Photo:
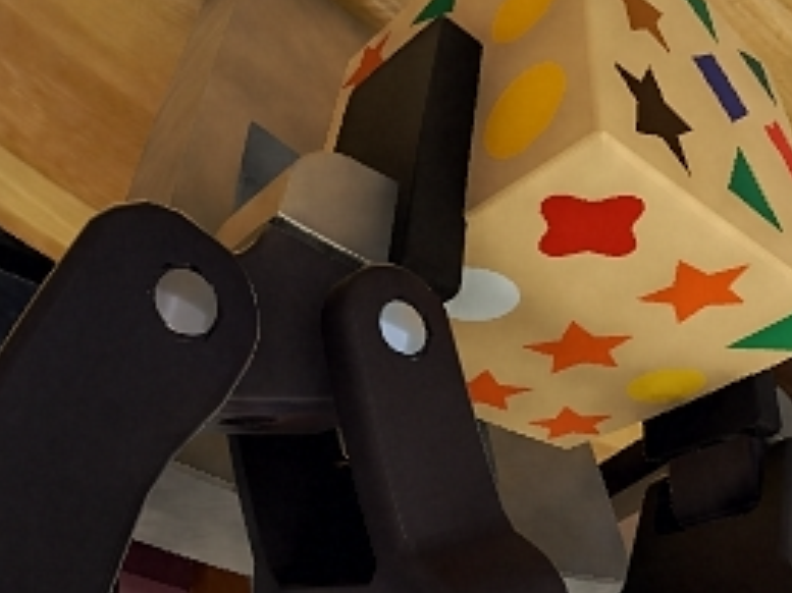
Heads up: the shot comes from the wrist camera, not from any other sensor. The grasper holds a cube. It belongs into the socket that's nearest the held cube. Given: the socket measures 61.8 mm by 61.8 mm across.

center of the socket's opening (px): (363, 303)
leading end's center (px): (446, 259)
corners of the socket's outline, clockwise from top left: (250, 118), (456, 260), (501, 488), (210, 371)
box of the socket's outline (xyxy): [210, 118, 501, 488]
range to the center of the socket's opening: 14.3 cm
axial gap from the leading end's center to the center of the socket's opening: 22 mm
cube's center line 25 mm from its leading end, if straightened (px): (554, 176)
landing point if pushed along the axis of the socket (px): (365, 320)

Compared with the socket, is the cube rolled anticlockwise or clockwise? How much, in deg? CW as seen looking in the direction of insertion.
1° clockwise

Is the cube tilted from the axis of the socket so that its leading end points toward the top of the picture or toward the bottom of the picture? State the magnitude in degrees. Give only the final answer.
4° up

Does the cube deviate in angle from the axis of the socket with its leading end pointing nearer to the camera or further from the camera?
further

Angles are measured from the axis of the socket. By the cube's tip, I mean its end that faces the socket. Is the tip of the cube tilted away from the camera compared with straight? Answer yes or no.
yes

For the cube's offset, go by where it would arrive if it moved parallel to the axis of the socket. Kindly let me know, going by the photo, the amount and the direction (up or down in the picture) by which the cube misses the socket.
Down, 3 mm

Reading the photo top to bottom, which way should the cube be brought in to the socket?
Toward the top
